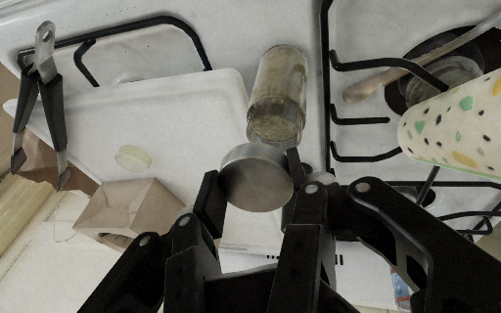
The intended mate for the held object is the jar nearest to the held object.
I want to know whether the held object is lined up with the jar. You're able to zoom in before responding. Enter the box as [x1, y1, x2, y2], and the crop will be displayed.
[210, 100, 330, 220]
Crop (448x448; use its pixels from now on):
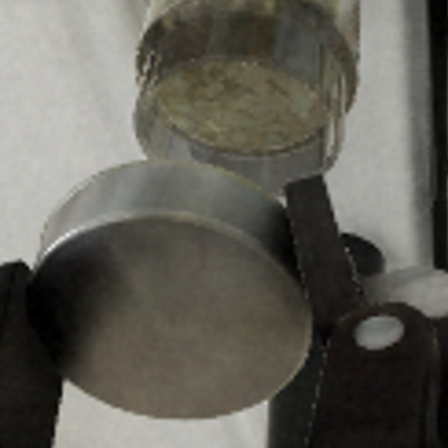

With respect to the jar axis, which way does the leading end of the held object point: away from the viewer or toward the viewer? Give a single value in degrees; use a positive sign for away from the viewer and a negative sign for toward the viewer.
14

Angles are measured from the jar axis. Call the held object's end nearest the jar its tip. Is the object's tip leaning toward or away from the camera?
It's leaning away from the camera.

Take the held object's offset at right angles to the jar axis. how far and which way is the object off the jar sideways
6.6 mm left

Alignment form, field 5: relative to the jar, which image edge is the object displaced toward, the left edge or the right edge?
Left edge

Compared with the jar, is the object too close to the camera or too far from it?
Too far

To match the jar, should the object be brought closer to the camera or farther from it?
Closer

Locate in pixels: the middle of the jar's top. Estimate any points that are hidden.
[236, 135]

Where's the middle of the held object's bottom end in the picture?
[175, 270]

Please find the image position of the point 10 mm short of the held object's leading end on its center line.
[168, 311]

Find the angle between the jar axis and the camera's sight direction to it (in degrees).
46 deg

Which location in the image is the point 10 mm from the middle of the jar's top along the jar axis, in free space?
[230, 175]

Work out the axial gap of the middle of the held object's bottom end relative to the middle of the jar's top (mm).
30.2 mm

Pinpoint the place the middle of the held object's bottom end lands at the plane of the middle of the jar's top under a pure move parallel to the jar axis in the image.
[199, 139]

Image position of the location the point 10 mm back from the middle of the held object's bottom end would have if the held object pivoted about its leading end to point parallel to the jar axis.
[166, 321]

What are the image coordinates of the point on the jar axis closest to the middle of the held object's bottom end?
[216, 267]
